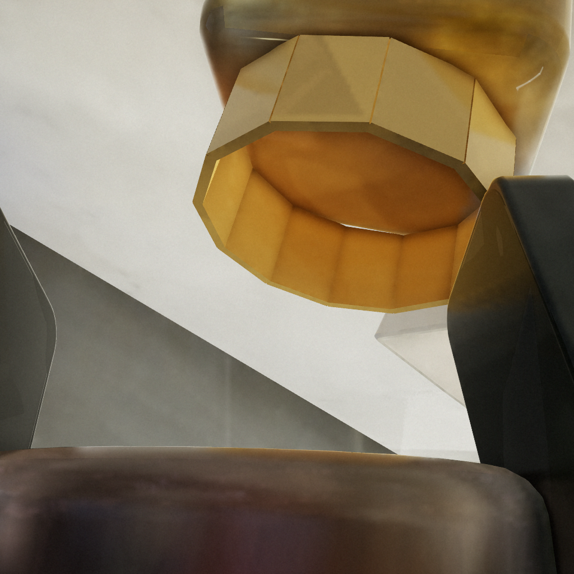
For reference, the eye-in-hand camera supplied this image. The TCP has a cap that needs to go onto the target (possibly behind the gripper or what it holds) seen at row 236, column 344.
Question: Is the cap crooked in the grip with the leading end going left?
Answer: no
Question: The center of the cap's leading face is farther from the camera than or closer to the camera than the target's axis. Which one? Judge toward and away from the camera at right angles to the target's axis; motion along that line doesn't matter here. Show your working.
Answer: Leading end at (248,467), target at (344,236)
Gap along the axis ≈ 31.5 mm
Pushed straight on, it lands at (324,184)
Its miss has a component of 45.0 px closer to the camera
Scale that way ≈ 5.09 px/mm
Offset = 45.0 / 5.09 = 8.8 mm
Answer: closer
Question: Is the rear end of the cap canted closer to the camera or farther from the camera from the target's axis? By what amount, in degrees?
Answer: farther, 7°
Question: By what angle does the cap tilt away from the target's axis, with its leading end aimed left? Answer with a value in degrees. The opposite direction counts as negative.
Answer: +13
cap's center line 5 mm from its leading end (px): (245,530)
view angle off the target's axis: 56°
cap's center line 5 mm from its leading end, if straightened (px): (232,528)
